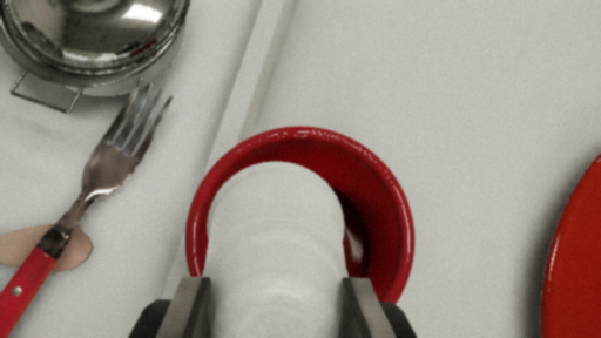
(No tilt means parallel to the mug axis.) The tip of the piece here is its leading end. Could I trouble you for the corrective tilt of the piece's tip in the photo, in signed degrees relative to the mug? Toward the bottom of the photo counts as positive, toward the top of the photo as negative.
+27°
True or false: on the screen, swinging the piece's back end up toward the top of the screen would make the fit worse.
False
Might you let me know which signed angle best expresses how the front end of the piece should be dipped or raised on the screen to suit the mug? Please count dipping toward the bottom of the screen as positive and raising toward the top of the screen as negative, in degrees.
+27°
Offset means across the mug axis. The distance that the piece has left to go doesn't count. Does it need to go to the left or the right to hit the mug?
right
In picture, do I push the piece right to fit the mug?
Yes
